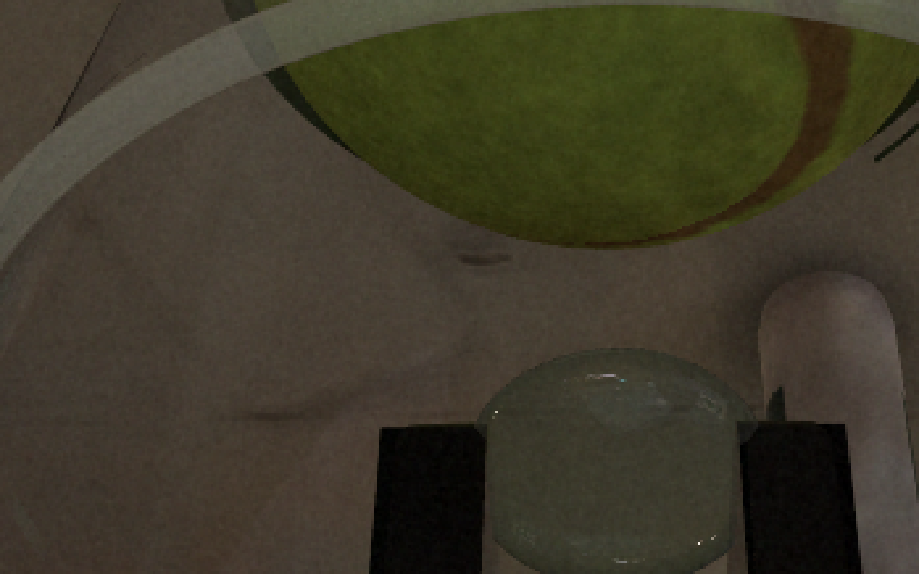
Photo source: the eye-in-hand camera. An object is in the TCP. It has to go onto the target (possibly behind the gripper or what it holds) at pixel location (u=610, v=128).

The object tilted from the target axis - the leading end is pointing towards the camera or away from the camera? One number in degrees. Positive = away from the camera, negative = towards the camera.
6

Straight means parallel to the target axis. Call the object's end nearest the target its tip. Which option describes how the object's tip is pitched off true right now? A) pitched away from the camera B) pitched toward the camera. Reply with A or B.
A
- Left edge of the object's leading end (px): (471, 443)

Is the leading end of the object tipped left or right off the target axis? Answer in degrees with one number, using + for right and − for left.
0
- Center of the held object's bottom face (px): (615, 440)
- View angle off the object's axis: 44 degrees

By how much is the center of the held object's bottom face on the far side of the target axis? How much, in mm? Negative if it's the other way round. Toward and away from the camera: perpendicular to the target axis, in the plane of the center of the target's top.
1.5

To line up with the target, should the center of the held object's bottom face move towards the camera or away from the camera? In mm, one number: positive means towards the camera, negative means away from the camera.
1.5
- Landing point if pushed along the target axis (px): (607, 143)
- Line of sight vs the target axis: 42 degrees
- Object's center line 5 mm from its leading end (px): (616, 492)
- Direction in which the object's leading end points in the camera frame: [0.03, -0.63, 0.78]
